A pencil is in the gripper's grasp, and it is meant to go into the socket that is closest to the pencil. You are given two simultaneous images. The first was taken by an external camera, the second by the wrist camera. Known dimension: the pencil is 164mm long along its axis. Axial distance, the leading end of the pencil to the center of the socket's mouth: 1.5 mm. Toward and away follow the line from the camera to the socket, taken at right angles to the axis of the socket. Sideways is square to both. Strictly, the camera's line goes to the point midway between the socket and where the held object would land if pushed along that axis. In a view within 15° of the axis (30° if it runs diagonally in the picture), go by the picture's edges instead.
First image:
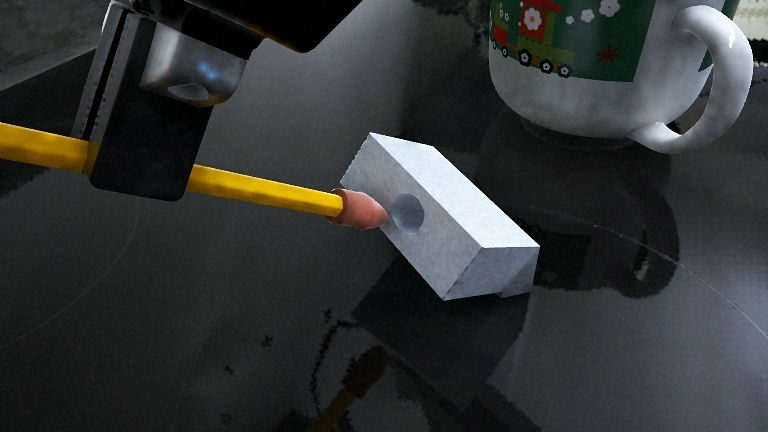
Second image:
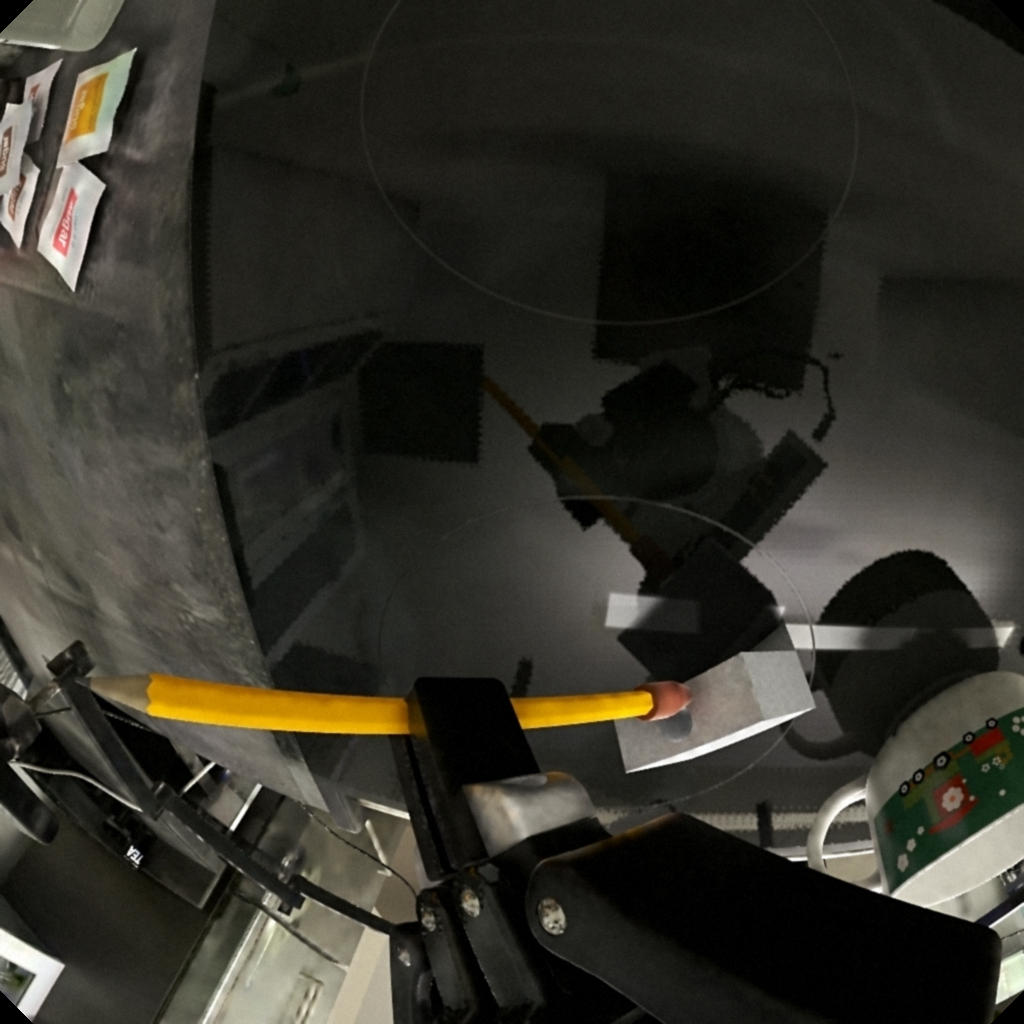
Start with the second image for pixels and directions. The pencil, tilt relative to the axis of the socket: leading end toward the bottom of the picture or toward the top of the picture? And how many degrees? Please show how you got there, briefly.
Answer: Leading end at [683, 697]
50 mm back along its center line: [579, 709]
If it were straight, that would be at [567, 704]
The difference has a component of 5.8 px toward the bottom of the picture
At about 3.67 px/mm, that's 5.8 / 3.67 = 1.6 mm
Its back end leans asin(1.6 / 50) = 2° that way, so its leading end points toward the top of the picture
So: 2° up
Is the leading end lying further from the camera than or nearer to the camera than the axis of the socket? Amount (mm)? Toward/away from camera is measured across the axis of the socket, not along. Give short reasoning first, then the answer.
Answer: The second image: leading end at [683, 697], socket at [675, 723]
The first image: leading end at [381, 214], socket at [407, 212]
Let g be the gap along the axis, d the offset away from the second image's camera, and s the offset downward in the second image
s ≈ -8.9 mm
In the second image it looks -3.7 mm out along the axis: 0.64 g + 0.77 d + 0.03 s = -3.7
In the first image it looks 9.3 mm out along the axis: 0.61 g - 0.5 d - 0.62 s = 9.3
Solving: g = 1.5 mm, d = -5.7 mm
So: 5.7 mm nearer
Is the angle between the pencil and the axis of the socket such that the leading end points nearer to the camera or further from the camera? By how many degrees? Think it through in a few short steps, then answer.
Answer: If it were straight, the pencil would be seen about 39° from end-on
It's seen about 33° from end-on
Its back end leans 39 - 33 = 6° nearer to the camera, so its leading end points further from the camera
So: 6° further
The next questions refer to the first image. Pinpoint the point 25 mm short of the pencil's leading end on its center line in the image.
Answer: [329, 204]
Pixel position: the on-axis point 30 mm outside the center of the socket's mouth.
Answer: [346, 209]
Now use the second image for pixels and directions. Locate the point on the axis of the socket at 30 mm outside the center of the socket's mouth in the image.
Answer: [612, 731]
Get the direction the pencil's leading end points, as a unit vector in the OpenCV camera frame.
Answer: [0.80, 0.21, 0.57]
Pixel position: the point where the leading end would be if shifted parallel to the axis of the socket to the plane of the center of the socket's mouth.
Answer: [686, 696]
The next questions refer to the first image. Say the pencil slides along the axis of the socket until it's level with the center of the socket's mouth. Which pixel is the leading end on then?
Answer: [383, 214]
